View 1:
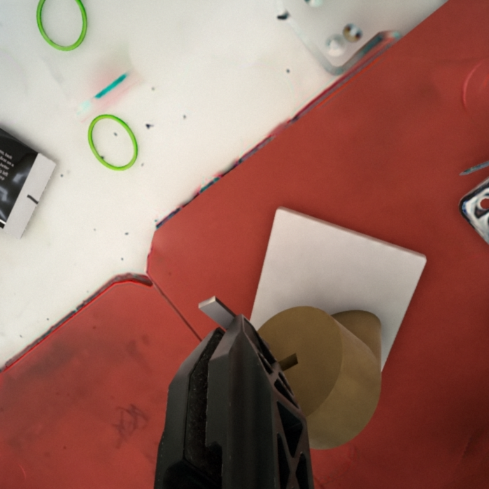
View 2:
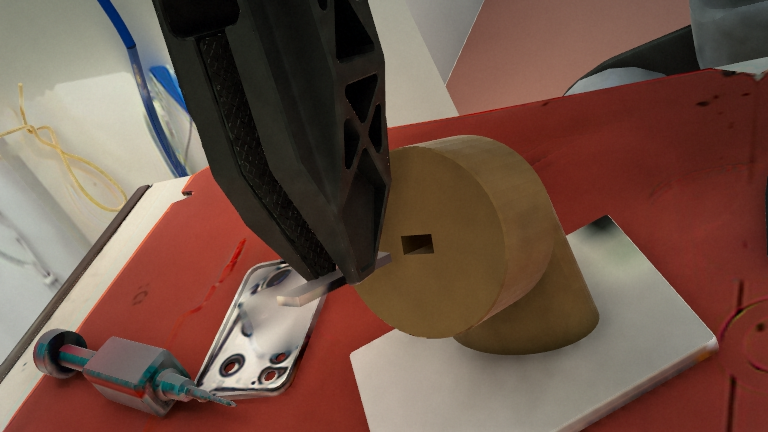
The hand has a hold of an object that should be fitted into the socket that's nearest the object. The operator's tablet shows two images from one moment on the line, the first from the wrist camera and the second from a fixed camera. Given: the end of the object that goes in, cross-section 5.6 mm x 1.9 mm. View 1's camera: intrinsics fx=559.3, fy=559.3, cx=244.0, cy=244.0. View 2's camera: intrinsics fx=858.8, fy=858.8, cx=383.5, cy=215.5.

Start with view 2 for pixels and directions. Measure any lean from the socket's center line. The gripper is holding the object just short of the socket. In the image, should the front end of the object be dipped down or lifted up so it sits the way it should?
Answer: down
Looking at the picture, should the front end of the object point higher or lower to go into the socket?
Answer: lower
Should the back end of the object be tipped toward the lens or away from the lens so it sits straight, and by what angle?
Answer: Toward the lens, 5°
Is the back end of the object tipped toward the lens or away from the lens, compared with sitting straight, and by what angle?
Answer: Away from the lens, 5°
